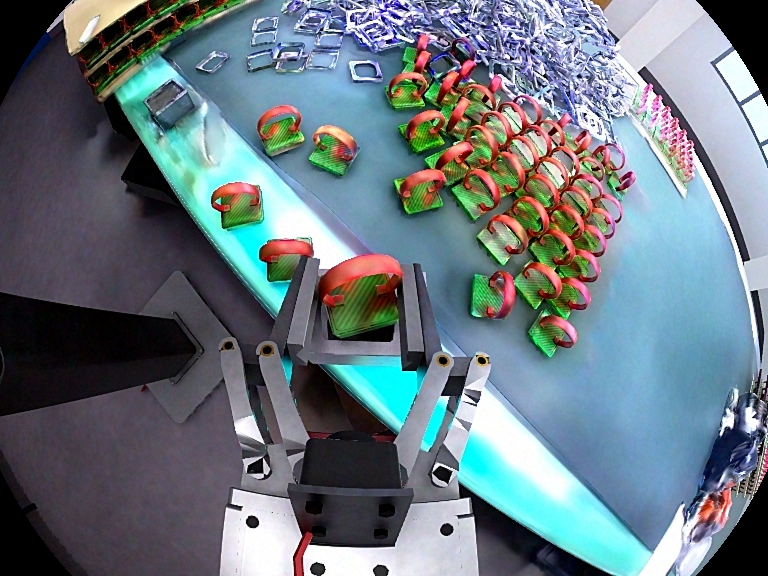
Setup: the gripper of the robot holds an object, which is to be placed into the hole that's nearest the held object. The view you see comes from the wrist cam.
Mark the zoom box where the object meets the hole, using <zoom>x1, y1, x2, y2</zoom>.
<zoom>260, 210, 420, 370</zoom>
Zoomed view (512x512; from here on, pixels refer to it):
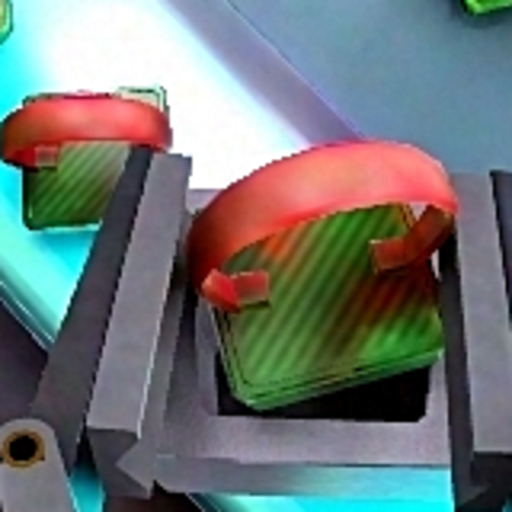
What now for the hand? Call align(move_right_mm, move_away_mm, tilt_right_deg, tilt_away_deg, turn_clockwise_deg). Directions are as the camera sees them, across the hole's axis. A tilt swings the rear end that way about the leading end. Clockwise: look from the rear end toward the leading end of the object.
align(-1.0, -3.1, -4, -1, 19)
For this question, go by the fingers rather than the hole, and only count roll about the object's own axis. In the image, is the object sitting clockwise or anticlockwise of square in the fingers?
anticlockwise
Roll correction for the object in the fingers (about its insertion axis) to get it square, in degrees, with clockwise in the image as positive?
19°
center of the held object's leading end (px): [319, 294]
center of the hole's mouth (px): [317, 319]
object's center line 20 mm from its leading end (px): [322, 252]
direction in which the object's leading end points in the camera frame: [-0.11, 0.43, 0.89]
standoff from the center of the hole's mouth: 5.6 mm
